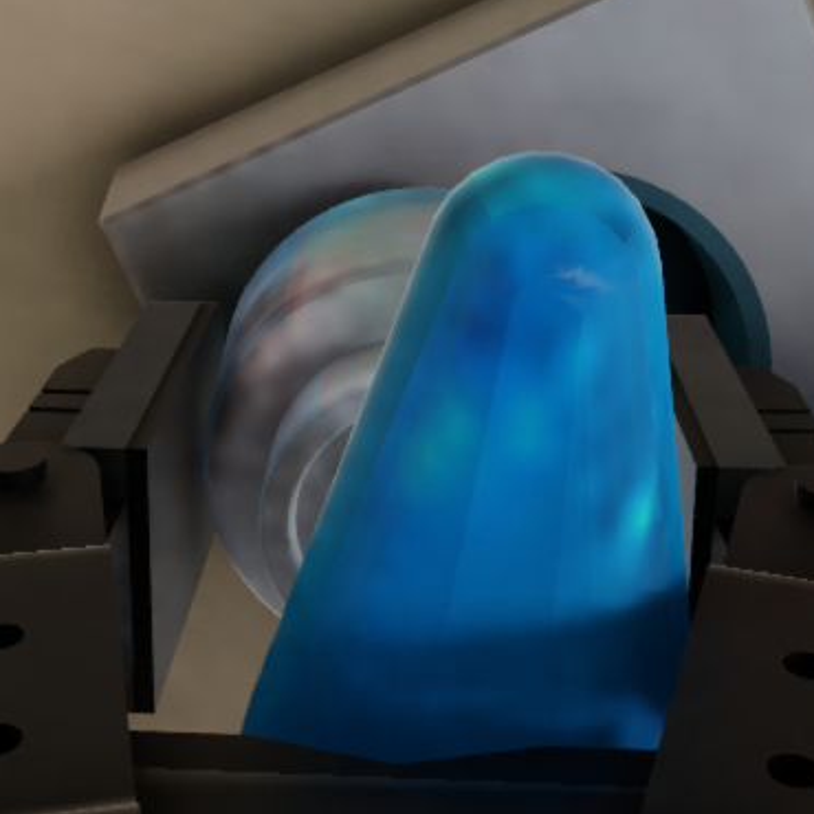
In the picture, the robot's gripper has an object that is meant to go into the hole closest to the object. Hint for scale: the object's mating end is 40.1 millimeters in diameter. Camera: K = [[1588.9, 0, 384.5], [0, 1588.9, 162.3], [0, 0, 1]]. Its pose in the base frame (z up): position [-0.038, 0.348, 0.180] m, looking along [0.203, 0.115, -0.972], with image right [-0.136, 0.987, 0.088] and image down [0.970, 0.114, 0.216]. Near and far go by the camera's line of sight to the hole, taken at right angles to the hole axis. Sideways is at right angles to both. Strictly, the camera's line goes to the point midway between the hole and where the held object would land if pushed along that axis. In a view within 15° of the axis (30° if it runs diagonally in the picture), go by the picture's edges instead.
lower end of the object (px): [423, 379]
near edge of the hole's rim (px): [481, 206]
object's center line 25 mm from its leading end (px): [418, 490]
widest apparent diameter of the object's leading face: 400 px
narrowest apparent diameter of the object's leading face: 373 px
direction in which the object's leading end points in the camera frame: [0.04, -0.24, 0.97]
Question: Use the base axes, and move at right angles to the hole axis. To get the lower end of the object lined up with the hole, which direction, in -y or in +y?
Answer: +y
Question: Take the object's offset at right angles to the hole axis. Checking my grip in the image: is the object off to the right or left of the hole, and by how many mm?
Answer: Left, 12.4 mm
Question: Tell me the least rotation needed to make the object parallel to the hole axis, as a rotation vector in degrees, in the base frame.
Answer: [-7, -3, 0]
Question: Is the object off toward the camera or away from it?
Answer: toward
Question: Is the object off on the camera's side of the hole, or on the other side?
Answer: the camera's side
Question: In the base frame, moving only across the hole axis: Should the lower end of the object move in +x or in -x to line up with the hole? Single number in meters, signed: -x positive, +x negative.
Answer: -0.0005
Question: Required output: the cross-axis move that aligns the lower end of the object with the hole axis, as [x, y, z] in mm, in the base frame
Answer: [0.5, 14.7, 0.0]
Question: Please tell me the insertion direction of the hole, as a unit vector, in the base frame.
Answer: [0.00, 0.00, -1.00]
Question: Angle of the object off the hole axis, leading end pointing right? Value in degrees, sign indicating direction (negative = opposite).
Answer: +7
